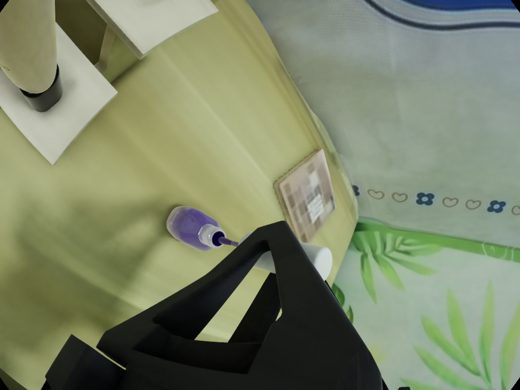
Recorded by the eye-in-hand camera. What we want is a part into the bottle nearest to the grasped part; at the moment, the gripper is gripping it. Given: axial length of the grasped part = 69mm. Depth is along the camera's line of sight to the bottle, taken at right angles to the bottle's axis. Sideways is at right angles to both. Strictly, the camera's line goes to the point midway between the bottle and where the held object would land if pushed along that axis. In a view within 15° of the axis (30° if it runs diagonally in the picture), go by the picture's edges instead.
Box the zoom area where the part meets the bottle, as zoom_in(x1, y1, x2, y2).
zoom_in(180, 190, 280, 290)
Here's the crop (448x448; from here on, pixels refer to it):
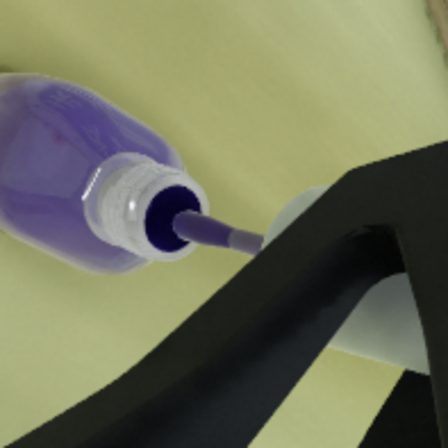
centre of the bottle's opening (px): [173, 219]
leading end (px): [181, 223]
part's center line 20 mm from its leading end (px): [275, 250]
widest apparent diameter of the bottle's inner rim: 67 px
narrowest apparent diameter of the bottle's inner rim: 54 px
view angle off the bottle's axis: 36°
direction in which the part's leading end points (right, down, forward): [-0.68, 0.00, 0.73]
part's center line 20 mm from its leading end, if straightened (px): [277, 262]
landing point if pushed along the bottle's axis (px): [172, 219]
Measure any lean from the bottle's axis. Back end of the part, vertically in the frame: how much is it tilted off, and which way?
3°, up
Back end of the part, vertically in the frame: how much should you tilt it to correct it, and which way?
3°, down
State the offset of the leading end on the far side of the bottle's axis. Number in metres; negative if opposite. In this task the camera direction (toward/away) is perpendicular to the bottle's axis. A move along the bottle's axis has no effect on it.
-0.0002
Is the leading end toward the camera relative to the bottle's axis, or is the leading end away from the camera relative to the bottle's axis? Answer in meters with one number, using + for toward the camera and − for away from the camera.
+0.0002
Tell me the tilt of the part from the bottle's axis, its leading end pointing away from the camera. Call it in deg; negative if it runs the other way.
+3
